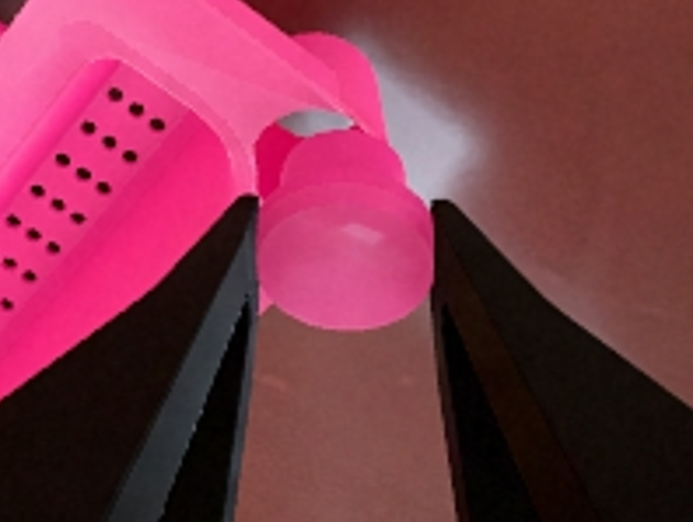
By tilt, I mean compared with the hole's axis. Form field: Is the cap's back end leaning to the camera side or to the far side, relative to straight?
The back end leans 9° to the far side.
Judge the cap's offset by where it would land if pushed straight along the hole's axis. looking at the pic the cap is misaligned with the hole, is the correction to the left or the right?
to the left
